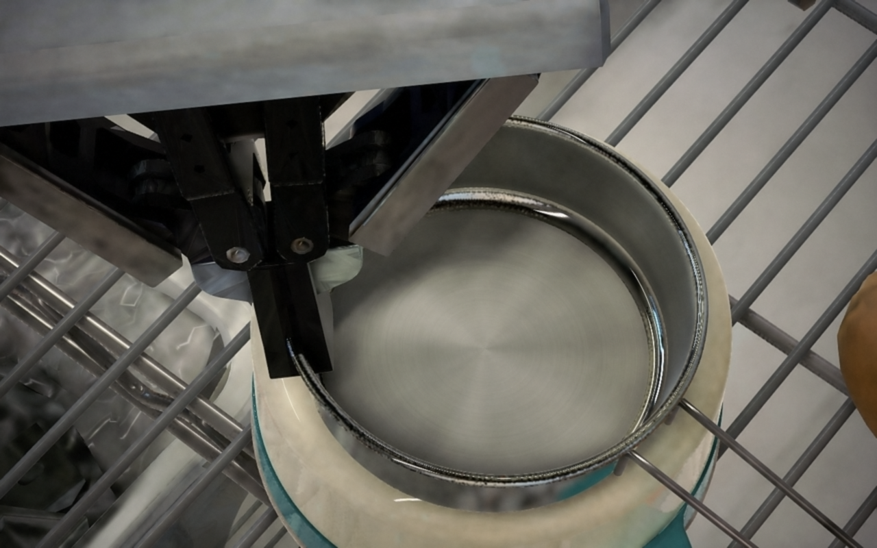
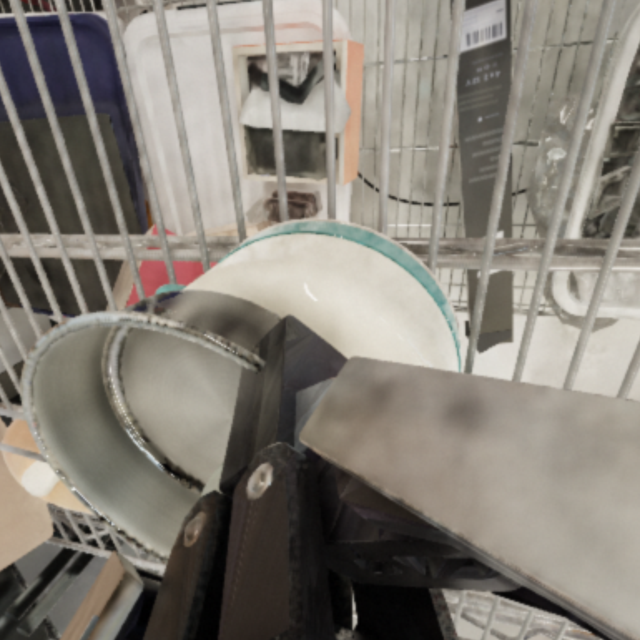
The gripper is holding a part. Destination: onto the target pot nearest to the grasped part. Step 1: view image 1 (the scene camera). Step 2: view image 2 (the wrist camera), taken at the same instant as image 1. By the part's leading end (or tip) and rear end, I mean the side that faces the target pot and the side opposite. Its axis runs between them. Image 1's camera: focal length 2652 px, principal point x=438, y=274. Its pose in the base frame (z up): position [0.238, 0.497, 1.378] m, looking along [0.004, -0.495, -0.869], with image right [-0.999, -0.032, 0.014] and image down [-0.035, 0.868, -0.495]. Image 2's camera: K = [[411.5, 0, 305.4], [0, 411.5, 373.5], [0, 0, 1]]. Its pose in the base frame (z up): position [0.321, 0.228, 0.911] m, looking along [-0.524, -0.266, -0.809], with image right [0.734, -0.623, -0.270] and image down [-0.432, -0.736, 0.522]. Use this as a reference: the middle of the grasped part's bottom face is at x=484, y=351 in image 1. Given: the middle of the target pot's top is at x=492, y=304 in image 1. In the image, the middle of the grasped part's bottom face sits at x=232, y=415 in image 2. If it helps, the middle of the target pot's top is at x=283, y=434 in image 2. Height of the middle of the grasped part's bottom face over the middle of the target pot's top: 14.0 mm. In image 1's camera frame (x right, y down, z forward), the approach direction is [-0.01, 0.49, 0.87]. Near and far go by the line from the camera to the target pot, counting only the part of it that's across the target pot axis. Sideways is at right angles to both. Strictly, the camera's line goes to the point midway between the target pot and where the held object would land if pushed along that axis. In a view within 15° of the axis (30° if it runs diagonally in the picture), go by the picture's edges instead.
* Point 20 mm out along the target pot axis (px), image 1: x=495, y=263
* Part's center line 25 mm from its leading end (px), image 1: x=493, y=299
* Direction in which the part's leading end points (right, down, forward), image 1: [-0.07, 0.51, 0.86]
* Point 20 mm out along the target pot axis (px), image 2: x=264, y=474
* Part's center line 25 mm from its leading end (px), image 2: x=192, y=473
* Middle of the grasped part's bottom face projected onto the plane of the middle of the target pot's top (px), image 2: x=249, y=390
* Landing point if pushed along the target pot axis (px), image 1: x=482, y=378
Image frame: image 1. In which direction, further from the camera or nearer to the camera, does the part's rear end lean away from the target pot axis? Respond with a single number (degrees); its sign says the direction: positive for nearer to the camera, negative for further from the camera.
-1.2
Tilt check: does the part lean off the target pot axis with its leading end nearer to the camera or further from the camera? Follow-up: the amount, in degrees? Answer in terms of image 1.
Nearer, 1.2°
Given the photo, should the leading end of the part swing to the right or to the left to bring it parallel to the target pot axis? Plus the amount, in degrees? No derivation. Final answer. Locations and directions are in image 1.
Right, 2.9°
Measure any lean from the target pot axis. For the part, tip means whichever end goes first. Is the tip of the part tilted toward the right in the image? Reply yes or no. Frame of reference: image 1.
no
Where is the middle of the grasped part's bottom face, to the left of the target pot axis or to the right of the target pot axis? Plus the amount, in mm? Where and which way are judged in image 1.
Left, 1.3 mm
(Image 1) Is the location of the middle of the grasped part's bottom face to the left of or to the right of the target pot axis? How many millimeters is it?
Left, 1.3 mm
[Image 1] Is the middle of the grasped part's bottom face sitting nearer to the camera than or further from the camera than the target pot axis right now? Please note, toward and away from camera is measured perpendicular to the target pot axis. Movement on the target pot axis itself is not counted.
Nearer
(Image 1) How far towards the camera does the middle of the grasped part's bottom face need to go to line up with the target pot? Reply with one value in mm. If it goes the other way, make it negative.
-20.9
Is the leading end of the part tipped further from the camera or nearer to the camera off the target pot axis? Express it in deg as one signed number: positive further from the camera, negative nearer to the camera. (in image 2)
-3.1
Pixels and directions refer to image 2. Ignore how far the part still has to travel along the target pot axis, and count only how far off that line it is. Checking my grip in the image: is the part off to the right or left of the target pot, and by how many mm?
Left, 18.3 mm
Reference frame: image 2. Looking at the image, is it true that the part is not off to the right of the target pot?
Yes
